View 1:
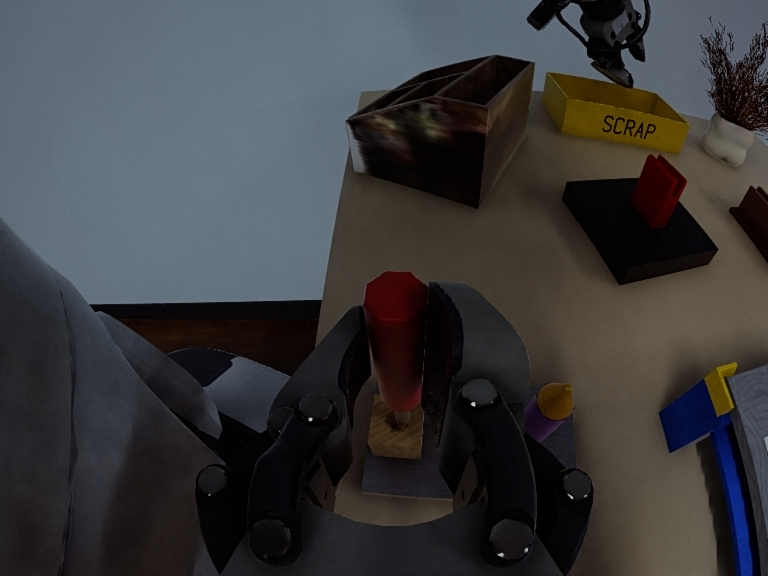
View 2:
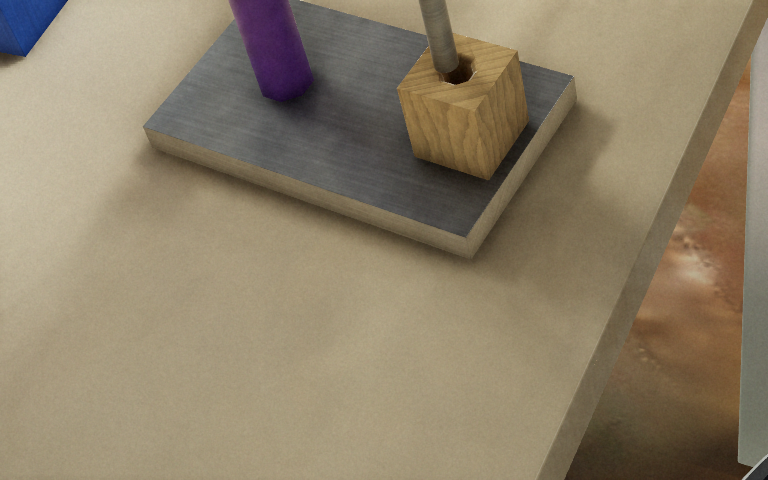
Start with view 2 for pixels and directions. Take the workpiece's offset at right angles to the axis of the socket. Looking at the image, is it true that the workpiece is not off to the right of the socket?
Yes

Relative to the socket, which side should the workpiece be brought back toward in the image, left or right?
Right

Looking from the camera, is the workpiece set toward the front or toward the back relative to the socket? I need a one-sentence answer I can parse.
It is set toward the back.

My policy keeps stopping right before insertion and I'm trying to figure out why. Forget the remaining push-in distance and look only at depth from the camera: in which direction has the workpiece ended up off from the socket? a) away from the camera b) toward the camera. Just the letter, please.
a

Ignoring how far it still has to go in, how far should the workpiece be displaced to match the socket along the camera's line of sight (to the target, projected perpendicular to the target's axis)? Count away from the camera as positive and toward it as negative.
-1 mm

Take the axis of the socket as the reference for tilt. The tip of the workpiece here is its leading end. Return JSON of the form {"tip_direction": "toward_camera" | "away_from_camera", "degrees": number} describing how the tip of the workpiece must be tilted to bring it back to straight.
{"tip_direction": "away_from_camera", "degrees": 2}

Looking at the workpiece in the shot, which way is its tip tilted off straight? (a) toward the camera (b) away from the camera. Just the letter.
a

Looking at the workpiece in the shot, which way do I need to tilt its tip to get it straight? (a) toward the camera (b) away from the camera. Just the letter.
b
